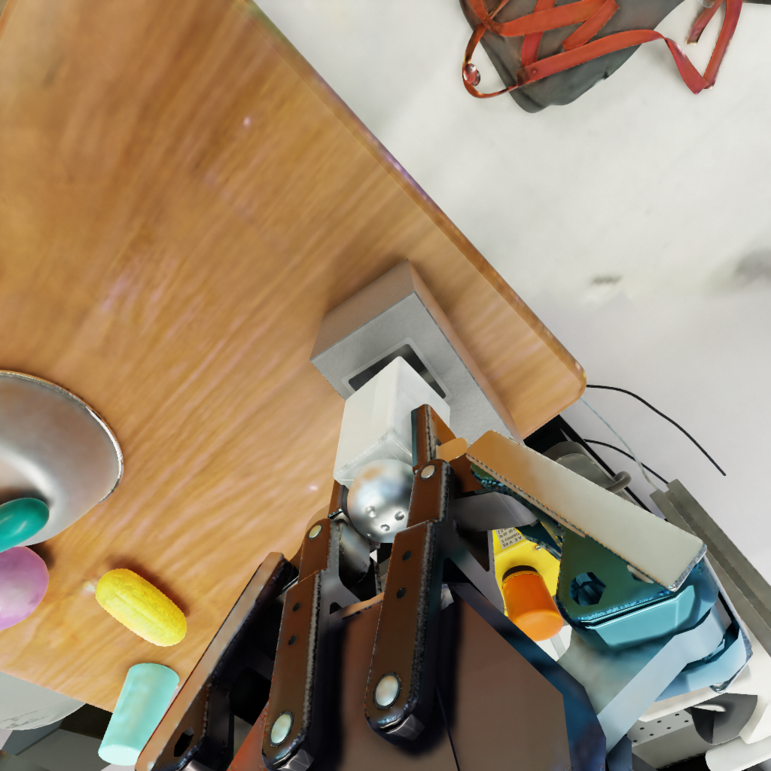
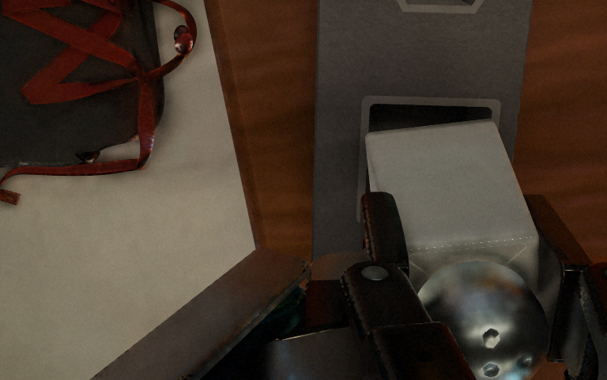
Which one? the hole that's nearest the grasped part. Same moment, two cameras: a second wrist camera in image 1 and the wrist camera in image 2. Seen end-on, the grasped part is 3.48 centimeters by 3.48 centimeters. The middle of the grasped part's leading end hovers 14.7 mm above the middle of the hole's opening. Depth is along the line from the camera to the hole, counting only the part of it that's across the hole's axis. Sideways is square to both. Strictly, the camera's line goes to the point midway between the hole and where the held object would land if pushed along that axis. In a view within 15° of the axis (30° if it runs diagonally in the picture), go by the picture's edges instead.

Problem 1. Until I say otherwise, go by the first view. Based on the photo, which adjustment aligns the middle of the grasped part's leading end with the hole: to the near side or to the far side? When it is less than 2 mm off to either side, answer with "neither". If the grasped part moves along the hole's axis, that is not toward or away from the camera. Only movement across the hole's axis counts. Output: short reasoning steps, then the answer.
The first view: leading end at (397, 403), hole at (397, 388)
The second view: leading end at (432, 182), hole at (426, 163)
Let g be the gap along the axis, d the offset away from the first view's camera, and s the offset to the right in the first view
s ≈ -0.5 mm
In the first view it looks 6.9 mm out along the axis: 0.5 g + 0.86 d = 6.9
In the second view it looks 5.4 mm out along the axis: 0.32 g - 0.55 d - 0.77 s = 5.4
Solving: g = 14.7 mm, d = -0.5 mm
So: neither
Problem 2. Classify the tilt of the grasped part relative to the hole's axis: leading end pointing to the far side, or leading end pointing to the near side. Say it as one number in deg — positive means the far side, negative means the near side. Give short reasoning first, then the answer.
Leading end at (397, 403)
50 mm back along its center line: (390, 468)
If it were straight, that would be at (401, 477)
The difference has a component of 8.6 px to the near side
At about 2.14 px/mm, that's 8.6 / 2.14 = 4.0 mm
Its rear end leans asin(4.0 / 50) = 5° that way, so its leading end points to the far side
So: 5
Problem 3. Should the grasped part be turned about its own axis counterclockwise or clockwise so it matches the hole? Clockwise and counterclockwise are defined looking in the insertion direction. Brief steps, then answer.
Across its leading end, its midline runs from (371, 377) to (422, 428)
Matched to the hole, that would run from (375, 374) to (418, 431)
So it's rolled about 9° counterclockwise
So: Clockwise
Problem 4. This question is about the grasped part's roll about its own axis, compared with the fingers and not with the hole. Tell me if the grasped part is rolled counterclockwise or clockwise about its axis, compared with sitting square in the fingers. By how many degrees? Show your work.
Across its leading end, its midline runs from (371, 377) to (422, 428)
Square in the fingers, that would run from (375, 375) to (418, 430)
So it's rolled about 7° counterclockwise
So: 7° counterclockwise
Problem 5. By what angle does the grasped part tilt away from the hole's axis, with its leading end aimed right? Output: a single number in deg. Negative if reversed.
4
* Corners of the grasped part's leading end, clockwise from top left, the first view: (344, 400), (399, 353), (451, 407), (395, 448)
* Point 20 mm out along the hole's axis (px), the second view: (434, 185)
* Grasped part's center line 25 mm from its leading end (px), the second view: (445, 225)
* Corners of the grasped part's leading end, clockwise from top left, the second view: (364, 131), (494, 116), (496, 229), (375, 241)
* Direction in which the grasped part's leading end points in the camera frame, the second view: [0.03, -0.44, 0.90]
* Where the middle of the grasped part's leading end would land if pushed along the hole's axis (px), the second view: (426, 165)
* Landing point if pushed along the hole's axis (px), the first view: (396, 387)
